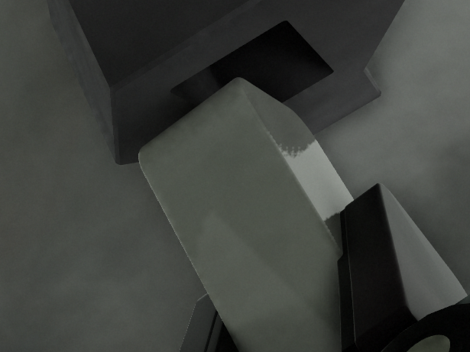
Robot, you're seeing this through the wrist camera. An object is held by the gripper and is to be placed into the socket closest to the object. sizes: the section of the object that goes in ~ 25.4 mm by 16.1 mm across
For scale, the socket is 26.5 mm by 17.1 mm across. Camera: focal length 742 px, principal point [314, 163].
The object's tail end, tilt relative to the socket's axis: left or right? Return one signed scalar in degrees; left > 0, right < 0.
-3
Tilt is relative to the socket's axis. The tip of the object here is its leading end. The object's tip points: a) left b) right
a
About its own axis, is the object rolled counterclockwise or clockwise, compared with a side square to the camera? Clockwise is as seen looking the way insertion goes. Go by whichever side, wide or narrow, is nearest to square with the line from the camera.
counterclockwise
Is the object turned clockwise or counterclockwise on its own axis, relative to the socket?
counterclockwise
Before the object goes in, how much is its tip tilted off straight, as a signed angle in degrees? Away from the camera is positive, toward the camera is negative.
+6°
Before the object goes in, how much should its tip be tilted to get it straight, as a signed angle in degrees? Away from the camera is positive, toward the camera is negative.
-6°
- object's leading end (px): [221, 125]
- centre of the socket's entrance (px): [260, 80]
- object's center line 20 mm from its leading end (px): [293, 249]
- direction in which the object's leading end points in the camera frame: [-0.50, -0.81, 0.32]
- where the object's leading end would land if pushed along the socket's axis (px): [210, 105]
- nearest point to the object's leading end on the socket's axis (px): [271, 101]
